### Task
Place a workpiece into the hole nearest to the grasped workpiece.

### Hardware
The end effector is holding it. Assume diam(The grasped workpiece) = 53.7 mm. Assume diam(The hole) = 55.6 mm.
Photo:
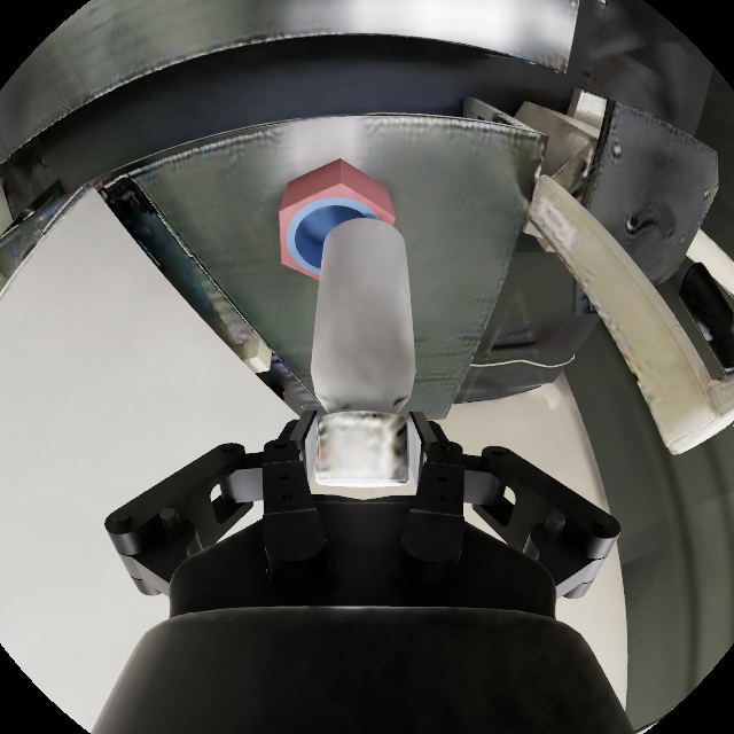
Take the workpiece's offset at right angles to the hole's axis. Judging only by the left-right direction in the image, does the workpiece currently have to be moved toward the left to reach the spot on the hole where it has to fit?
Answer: Yes
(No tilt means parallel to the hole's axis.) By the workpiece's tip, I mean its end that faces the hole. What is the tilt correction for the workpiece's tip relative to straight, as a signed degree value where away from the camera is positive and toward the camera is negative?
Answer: +9°
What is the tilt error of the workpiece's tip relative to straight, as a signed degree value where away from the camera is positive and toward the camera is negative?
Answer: -9°
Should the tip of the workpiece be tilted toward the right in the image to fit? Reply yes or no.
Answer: no
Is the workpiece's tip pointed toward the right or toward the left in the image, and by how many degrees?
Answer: Toward the right, 4°
